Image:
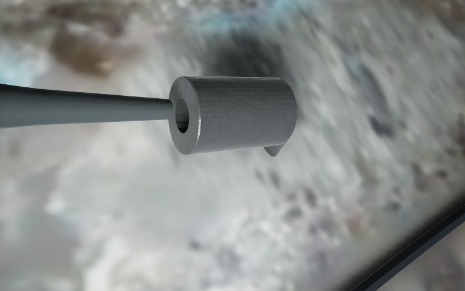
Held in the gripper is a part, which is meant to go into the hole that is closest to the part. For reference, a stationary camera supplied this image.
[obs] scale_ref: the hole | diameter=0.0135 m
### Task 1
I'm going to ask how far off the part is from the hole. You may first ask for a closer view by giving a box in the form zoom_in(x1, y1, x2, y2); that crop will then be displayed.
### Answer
zoom_in(60, 20, 240, 200)
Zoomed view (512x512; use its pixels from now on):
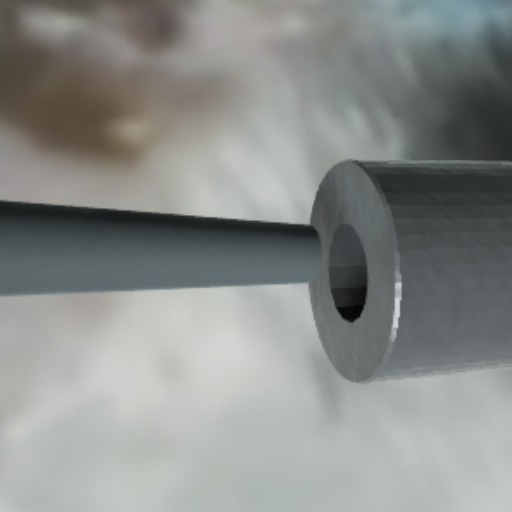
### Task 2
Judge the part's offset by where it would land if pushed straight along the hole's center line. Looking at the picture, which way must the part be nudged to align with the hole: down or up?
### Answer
Down
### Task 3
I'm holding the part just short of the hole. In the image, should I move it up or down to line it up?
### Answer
down
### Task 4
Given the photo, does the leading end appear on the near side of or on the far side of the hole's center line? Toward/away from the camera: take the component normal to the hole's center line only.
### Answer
Near side
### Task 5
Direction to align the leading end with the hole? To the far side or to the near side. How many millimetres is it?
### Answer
3.2 mm to the far side
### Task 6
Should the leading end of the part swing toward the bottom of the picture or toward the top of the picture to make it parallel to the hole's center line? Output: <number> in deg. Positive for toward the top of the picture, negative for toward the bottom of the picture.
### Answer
3
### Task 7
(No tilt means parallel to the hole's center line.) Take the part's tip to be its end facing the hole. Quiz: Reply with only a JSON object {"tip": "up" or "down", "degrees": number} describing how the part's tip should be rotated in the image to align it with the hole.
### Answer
{"tip": "up", "degrees": 3}
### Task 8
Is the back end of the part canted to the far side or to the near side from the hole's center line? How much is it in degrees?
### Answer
4° to the near side
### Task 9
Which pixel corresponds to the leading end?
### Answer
(308, 253)
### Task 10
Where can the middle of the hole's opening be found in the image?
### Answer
(347, 273)
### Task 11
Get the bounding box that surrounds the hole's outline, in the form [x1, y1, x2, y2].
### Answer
[328, 223, 367, 322]
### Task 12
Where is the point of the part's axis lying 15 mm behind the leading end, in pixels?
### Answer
(194, 251)
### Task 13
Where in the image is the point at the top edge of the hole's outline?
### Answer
(344, 223)
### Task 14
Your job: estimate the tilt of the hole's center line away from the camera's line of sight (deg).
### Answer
67
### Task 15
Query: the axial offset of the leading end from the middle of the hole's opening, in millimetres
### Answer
6.6
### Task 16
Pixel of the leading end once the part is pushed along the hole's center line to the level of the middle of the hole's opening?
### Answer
(355, 252)
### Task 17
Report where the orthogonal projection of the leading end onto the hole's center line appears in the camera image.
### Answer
(301, 275)
